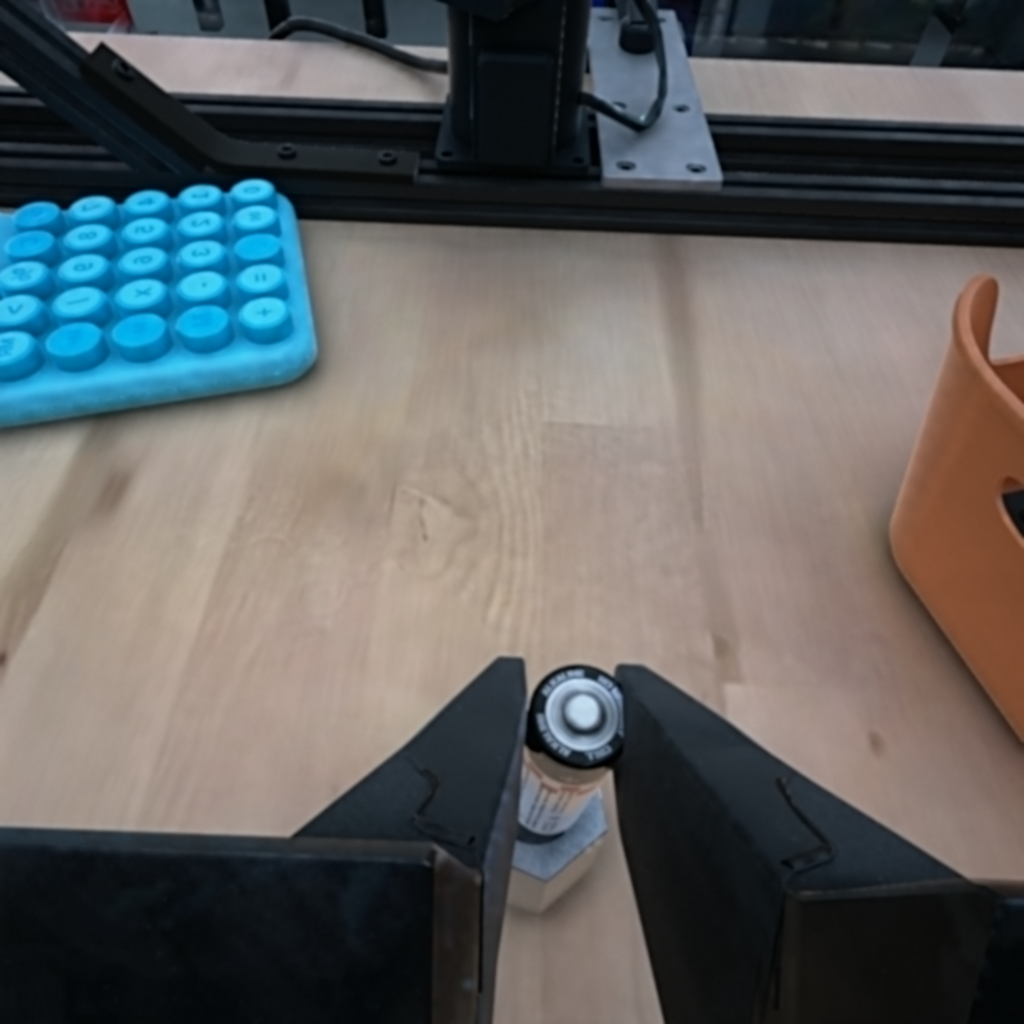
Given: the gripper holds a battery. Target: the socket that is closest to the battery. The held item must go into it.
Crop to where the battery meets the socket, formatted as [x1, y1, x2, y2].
[380, 610, 690, 920]
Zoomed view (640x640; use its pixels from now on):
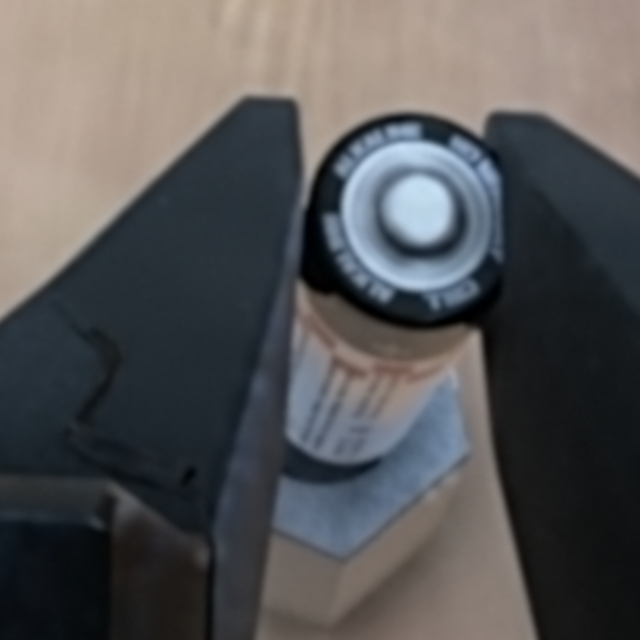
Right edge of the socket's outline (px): (408, 408)
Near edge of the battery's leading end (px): (328, 462)
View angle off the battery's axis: 13.1 degrees
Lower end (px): (343, 380)
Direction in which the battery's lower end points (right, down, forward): [-0.06, 0.54, 0.84]
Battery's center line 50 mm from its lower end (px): (419, 208)
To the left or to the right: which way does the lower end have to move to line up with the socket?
Left
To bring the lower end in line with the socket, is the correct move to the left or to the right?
Left
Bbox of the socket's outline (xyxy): [229, 299, 409, 485]
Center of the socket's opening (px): (319, 388)
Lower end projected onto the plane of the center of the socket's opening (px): (340, 396)
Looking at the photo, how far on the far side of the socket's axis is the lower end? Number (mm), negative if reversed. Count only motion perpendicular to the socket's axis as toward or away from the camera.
-0.3
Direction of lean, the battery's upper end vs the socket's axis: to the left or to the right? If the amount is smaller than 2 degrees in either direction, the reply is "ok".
Right
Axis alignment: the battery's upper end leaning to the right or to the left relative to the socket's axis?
Right
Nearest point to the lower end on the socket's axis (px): (321, 372)
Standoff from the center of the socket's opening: 5.0 mm
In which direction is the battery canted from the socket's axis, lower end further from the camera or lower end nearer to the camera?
Further
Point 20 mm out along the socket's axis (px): (331, 316)
